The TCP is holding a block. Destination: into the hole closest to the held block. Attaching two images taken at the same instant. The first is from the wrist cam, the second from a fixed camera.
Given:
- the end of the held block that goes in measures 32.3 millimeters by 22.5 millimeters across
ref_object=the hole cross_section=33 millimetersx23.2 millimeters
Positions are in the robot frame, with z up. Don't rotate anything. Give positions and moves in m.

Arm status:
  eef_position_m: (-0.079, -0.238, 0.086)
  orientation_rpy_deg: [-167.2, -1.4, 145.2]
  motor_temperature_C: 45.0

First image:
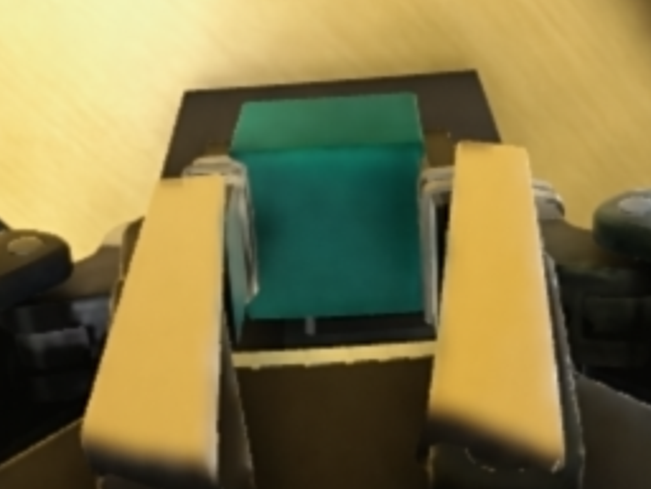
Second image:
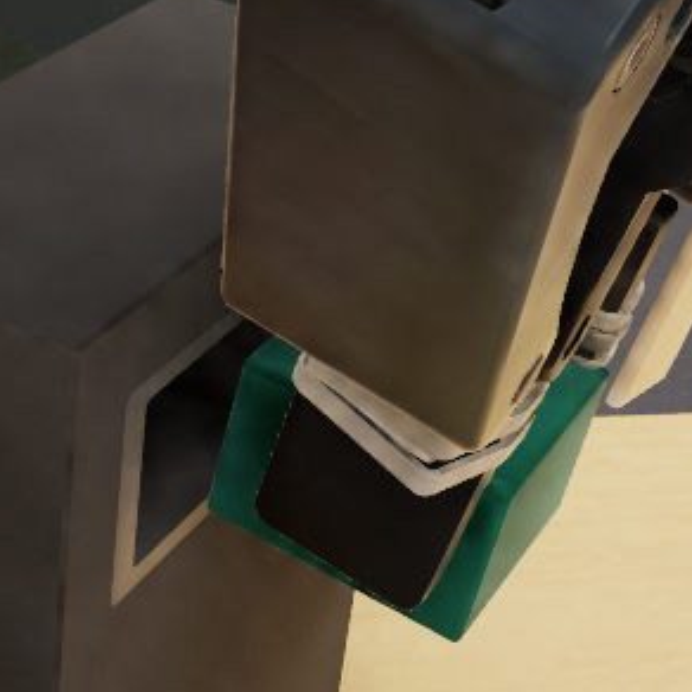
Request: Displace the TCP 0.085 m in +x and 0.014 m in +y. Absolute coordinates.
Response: (0.006, -0.224, 0.086)
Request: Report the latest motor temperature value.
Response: 45.0 C
